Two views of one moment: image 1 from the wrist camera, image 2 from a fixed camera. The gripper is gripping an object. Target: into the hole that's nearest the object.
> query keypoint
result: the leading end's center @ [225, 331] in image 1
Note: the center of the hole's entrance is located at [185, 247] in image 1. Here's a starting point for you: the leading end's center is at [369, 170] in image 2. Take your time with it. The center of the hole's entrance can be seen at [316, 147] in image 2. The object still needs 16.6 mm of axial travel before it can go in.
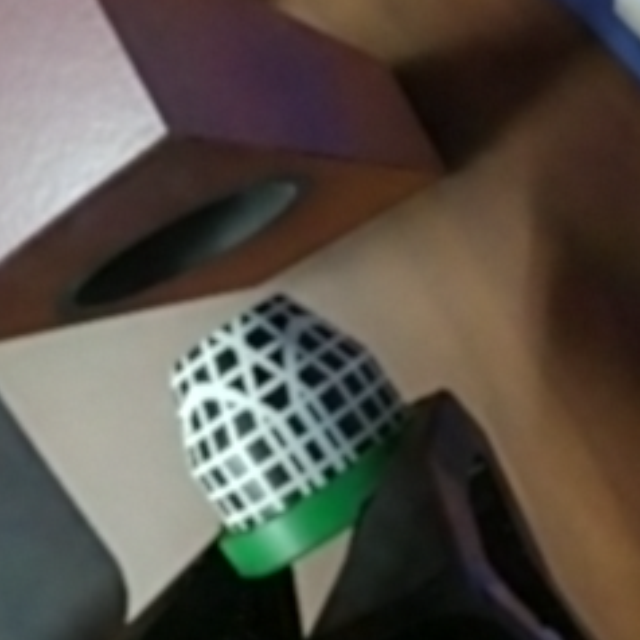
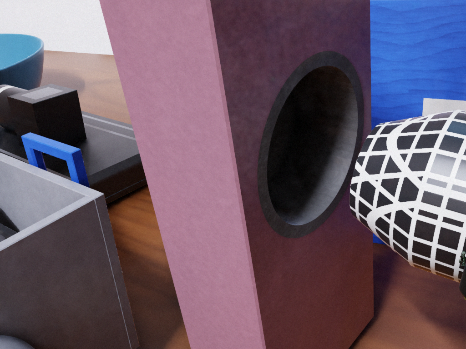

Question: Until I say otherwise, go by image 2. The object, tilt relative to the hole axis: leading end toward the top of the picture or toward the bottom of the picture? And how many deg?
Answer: up, 1°

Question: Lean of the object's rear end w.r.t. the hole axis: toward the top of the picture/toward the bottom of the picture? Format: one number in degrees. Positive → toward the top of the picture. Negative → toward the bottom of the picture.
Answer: -1

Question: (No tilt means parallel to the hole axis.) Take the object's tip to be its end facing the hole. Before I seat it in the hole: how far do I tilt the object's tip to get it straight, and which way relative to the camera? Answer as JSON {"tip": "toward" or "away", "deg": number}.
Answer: {"tip": "away", "deg": 8}

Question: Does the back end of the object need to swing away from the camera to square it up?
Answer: No

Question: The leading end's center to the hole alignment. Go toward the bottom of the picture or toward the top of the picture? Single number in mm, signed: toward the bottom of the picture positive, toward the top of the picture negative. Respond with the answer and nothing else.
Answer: -2.5
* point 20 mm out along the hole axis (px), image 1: [236, 346]
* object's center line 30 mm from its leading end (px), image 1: [321, 469]
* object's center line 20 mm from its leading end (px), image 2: [449, 192]
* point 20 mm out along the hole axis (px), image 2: [384, 164]
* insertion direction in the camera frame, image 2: [-0.75, -0.24, 0.61]
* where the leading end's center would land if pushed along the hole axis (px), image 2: [314, 156]
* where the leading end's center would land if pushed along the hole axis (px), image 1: [184, 250]

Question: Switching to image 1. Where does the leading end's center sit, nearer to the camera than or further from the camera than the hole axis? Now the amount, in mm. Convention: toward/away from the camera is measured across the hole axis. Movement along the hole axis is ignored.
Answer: further, 2.4 mm

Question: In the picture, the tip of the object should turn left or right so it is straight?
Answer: right

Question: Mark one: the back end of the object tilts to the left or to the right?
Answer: right
